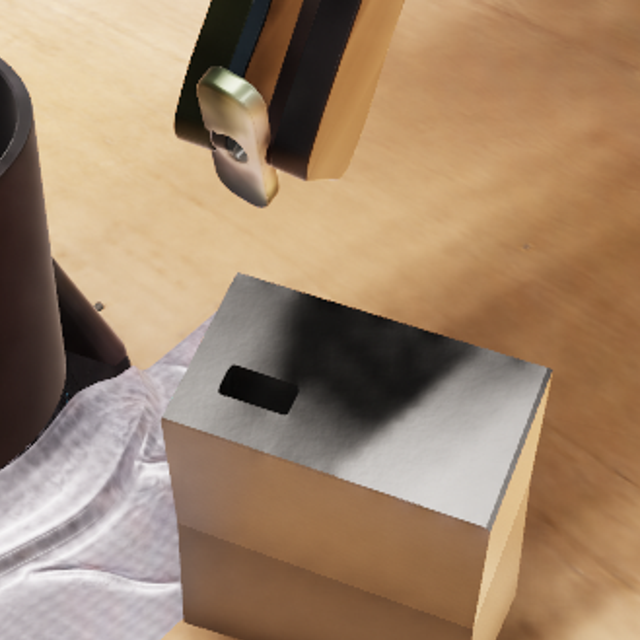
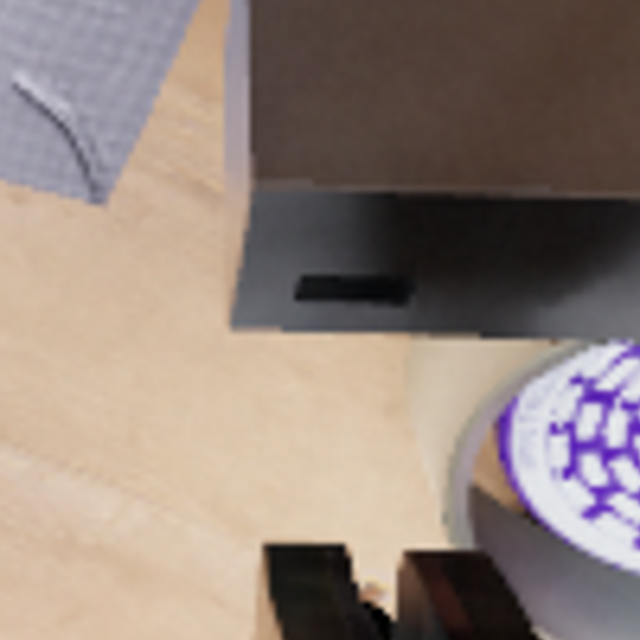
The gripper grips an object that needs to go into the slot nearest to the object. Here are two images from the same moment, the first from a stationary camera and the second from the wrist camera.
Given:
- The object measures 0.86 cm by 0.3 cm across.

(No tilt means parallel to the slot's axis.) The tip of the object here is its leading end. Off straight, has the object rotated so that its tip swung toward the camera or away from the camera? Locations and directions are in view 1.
Away from the camera
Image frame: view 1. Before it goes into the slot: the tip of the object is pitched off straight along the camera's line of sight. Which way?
Away from the lens
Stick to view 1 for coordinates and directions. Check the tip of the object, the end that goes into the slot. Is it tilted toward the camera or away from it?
Away from it
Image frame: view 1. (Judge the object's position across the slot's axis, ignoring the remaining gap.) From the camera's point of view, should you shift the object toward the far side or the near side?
The near side
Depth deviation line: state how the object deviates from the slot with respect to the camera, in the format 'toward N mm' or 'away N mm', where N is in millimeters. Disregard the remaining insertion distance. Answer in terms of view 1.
away 9.2 mm
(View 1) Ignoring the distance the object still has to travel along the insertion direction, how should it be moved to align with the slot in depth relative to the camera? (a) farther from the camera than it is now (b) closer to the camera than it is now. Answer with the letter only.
b
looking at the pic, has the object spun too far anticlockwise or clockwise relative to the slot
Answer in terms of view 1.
clockwise
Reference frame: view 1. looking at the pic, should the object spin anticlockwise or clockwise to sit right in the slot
anticlockwise
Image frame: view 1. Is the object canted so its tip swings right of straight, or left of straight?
Right
